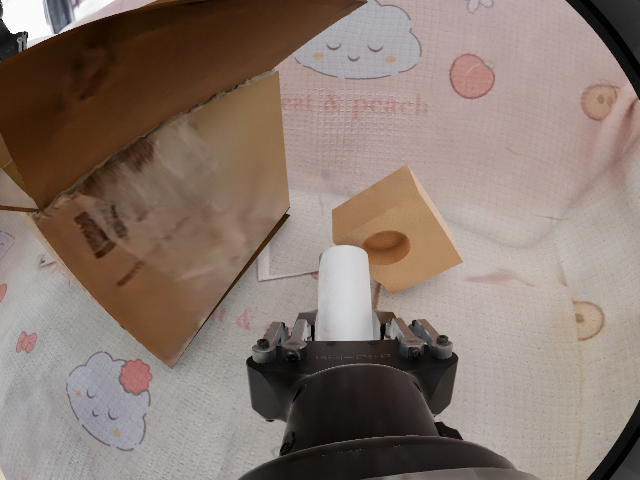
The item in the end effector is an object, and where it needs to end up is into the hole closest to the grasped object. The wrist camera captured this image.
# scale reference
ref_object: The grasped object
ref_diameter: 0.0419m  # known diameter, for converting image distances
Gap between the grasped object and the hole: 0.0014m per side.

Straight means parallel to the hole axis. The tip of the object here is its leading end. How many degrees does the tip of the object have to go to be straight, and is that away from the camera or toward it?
12°, away from the camera

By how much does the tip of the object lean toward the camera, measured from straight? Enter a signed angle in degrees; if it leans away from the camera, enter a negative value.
12°

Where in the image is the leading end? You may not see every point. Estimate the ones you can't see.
(343,258)

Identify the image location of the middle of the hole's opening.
(385,248)

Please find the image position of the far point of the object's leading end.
(346,268)

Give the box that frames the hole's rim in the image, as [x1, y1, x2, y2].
[360, 230, 410, 265]

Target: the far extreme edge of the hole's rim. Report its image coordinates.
(386,265)

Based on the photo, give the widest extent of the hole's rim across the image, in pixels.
51

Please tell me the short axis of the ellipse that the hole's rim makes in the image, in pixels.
34

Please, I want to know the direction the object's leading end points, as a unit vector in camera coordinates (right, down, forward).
[0.01, -0.84, 0.54]

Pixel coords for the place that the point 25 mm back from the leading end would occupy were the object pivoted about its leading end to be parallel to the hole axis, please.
(344,281)

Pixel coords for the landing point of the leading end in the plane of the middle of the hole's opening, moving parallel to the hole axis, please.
(343,251)
